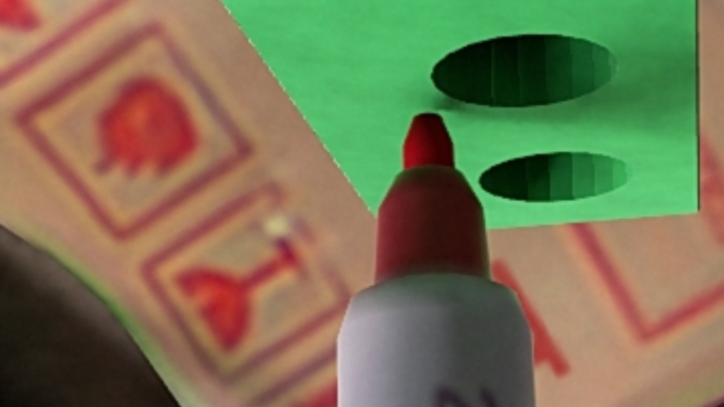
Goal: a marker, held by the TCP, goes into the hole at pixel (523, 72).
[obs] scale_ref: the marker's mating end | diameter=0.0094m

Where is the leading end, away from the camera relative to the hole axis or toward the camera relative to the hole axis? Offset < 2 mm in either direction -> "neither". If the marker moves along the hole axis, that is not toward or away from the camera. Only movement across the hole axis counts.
Away

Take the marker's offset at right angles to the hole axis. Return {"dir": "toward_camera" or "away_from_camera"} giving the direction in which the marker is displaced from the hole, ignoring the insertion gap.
{"dir": "away_from_camera"}

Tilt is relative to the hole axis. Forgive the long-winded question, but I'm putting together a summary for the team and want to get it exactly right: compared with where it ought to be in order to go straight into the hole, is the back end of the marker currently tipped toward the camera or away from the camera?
Toward

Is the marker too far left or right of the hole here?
left

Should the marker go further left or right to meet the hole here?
right

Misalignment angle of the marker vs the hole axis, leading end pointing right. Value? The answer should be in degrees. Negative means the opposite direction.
-0.5

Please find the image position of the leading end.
(427, 113)

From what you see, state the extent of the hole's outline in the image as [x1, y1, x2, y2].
[431, 34, 617, 107]

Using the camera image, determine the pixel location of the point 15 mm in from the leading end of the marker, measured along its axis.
(432, 279)

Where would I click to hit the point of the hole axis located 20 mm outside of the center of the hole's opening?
(533, 310)

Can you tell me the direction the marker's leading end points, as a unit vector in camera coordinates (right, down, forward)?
[-0.02, -0.96, 0.27]

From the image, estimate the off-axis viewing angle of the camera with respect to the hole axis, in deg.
67.5

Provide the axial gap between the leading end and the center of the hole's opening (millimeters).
0.9

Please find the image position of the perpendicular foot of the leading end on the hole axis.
(524, 83)

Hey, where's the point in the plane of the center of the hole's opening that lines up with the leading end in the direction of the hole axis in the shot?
(426, 103)

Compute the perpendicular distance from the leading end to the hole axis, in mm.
10.0
